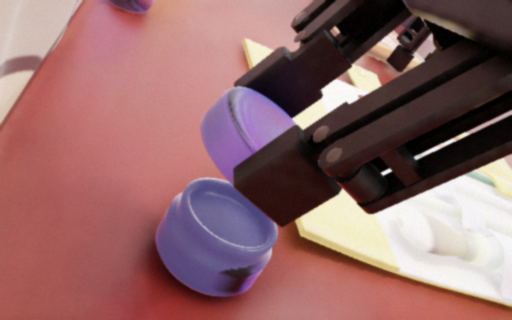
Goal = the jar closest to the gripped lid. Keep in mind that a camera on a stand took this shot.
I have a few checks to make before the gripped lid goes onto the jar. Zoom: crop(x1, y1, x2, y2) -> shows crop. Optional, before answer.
crop(120, 80, 360, 320)
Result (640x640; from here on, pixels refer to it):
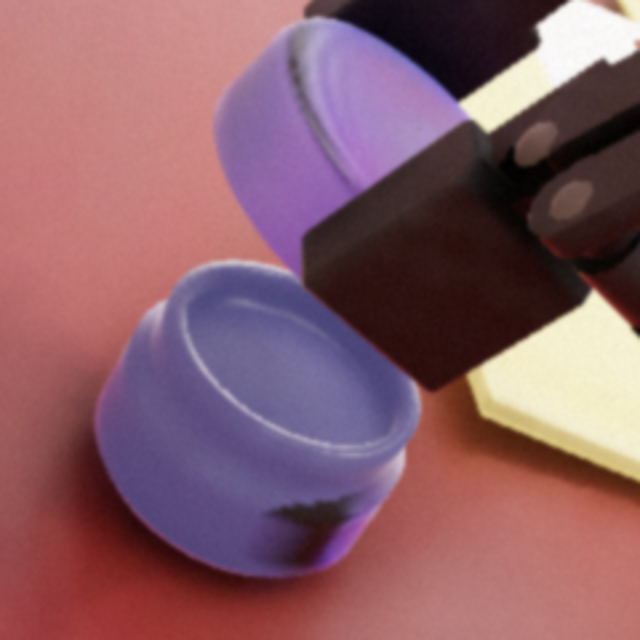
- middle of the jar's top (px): (298, 353)
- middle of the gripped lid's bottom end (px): (347, 206)
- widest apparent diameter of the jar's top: 281 px
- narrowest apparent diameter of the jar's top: 157 px
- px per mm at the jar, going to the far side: 5.0
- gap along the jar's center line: 19 mm

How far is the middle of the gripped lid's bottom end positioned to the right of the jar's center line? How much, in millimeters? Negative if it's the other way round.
-4

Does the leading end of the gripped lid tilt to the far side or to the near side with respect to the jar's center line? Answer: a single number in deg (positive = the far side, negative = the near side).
0
